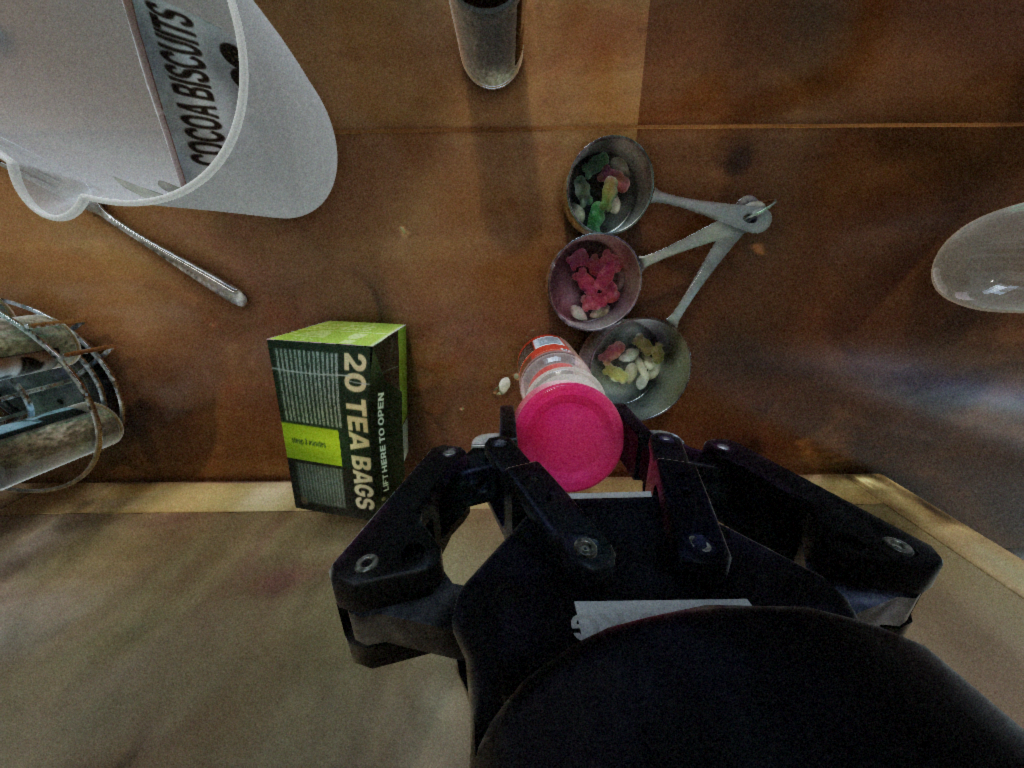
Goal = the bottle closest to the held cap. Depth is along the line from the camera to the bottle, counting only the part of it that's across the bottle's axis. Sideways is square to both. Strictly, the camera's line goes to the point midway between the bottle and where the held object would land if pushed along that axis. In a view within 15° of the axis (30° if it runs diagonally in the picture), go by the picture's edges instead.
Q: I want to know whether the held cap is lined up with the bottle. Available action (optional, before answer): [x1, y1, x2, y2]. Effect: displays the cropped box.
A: [450, 330, 640, 520]
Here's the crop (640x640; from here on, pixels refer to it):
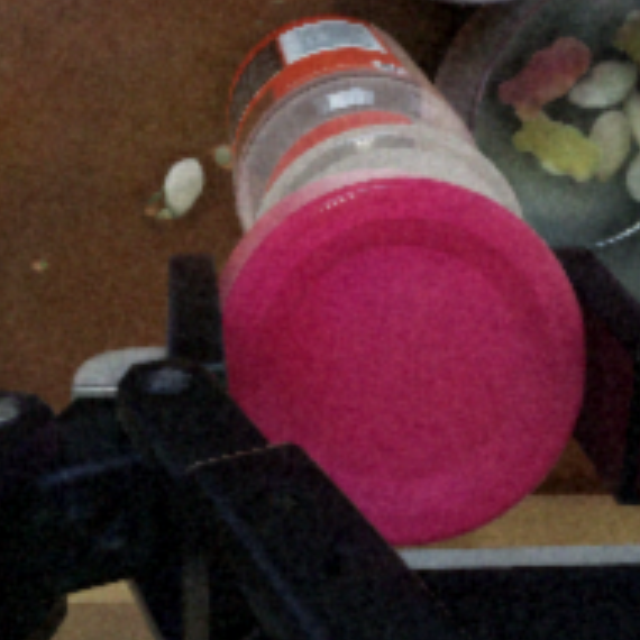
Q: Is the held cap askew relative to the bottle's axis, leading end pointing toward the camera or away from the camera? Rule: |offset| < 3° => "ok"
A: away
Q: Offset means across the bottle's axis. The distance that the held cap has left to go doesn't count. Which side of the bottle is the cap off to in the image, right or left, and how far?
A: Left, 6.2 mm
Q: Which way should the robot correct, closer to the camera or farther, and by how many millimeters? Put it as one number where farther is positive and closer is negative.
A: +3.5 mm
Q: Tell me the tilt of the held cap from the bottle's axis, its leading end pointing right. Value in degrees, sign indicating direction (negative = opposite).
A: -7
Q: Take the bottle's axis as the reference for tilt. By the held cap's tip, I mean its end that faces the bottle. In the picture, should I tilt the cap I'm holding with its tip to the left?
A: No
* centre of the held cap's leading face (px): (378, 338)
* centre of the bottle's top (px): (390, 266)
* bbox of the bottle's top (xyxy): [257, 139, 524, 383]
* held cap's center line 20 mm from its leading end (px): (404, 366)
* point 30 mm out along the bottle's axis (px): (423, 344)
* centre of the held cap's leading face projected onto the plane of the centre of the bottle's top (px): (352, 261)
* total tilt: 16°
